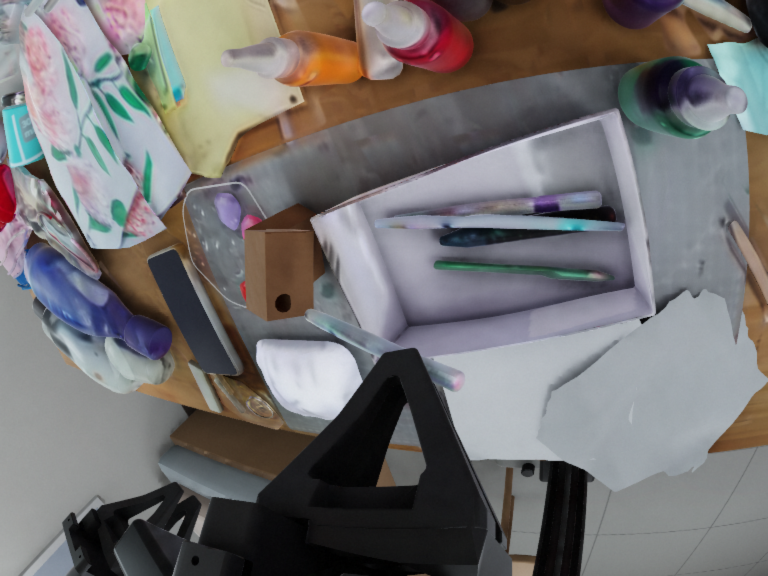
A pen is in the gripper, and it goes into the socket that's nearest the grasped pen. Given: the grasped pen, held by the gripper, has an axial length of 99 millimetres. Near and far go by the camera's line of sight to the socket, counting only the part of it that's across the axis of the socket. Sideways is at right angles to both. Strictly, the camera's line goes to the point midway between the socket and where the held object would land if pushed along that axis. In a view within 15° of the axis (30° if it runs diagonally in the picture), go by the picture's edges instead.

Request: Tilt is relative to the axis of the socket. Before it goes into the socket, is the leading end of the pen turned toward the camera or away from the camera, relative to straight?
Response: toward
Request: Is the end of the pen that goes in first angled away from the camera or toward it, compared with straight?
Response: toward
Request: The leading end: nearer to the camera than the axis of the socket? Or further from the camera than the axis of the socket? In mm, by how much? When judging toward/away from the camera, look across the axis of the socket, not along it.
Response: 3.1 mm further
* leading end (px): (308, 313)
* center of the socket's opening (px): (283, 303)
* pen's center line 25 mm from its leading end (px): (336, 327)
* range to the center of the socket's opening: 22.5 cm
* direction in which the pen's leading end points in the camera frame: [-0.69, -0.21, 0.69]
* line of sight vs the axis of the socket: 28°
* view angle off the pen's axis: 37°
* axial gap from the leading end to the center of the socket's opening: 24.7 mm
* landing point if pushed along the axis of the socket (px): (288, 304)
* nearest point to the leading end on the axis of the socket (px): (303, 312)
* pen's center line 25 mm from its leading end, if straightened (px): (333, 325)
